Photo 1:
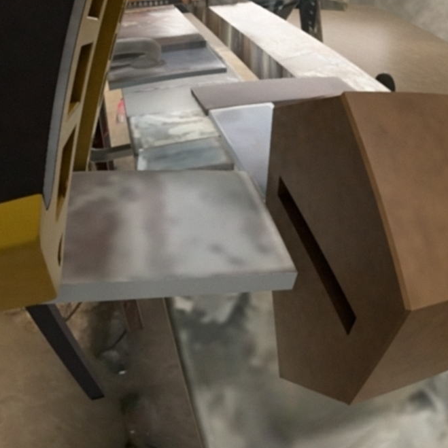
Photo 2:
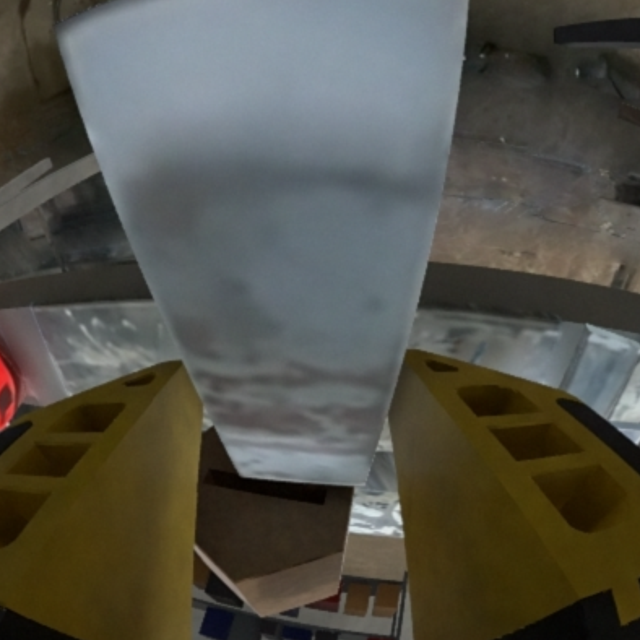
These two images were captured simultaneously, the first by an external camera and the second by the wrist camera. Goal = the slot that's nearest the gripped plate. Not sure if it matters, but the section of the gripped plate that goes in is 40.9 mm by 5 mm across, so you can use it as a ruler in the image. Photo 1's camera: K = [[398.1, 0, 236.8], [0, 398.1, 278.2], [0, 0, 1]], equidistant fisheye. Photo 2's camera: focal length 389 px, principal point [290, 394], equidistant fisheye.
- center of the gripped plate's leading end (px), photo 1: [269, 221]
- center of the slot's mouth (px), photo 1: [310, 245]
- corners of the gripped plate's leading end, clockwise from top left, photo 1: [249, 171], [301, 271], [295, 289], [246, 186]
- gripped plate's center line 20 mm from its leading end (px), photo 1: [184, 222]
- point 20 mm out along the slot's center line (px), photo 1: [217, 261]
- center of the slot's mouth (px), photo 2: [263, 486]
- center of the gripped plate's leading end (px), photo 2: [302, 476]
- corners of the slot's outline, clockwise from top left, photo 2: [208, 468], [327, 488], [324, 505], [202, 483]
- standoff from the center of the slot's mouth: 5 mm
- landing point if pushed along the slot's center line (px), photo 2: [303, 483]
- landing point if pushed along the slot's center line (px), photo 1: [288, 218]
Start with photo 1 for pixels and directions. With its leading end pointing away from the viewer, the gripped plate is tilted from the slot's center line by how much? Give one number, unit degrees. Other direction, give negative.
+5
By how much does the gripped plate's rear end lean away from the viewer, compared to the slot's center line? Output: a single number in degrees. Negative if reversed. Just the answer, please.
-5
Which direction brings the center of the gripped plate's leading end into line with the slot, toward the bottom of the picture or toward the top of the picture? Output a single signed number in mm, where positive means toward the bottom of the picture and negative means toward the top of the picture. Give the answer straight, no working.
+7
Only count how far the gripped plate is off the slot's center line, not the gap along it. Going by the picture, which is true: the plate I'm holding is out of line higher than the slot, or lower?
higher
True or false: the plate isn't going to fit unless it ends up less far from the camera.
True
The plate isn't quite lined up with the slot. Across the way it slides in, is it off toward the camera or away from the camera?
away
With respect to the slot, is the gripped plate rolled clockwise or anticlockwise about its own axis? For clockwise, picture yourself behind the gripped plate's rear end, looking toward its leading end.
anticlockwise
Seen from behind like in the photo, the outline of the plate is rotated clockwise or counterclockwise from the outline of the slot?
counterclockwise
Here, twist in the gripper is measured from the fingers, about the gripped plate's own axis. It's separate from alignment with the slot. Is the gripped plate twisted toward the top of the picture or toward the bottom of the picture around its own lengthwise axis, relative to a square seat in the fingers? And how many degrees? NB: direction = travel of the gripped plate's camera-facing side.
7 degrees down
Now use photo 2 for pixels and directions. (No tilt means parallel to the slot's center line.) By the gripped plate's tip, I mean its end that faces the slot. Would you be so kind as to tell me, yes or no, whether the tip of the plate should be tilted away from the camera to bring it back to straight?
No
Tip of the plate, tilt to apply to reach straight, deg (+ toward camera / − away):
10°
